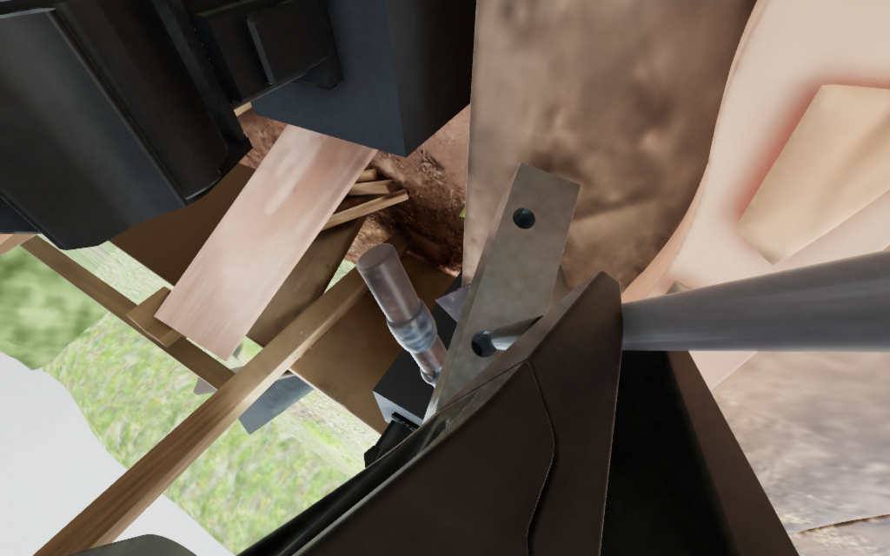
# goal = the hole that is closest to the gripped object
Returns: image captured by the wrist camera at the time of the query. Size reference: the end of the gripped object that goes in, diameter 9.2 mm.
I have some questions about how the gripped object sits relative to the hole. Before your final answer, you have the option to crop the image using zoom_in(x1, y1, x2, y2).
zoom_in(450, 280, 550, 380)
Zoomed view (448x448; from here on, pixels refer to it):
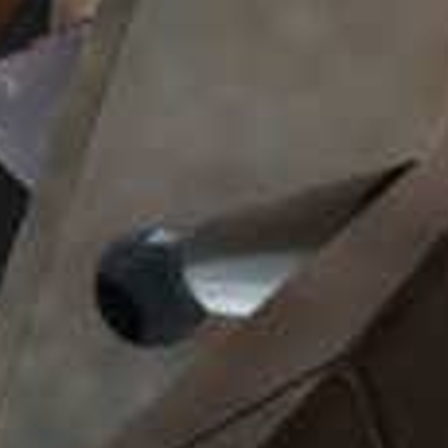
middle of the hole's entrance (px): (152, 288)
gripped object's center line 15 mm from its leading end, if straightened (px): (284, 230)
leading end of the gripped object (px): (229, 264)
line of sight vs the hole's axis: 15.3 degrees
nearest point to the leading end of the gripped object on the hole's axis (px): (188, 264)
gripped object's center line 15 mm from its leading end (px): (285, 259)
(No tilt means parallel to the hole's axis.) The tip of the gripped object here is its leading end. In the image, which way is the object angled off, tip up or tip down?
Tip up
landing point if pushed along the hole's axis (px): (190, 288)
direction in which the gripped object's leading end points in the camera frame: [-0.12, 0.18, 0.98]
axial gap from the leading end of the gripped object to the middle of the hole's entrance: 13.1 mm
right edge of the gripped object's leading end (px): (280, 265)
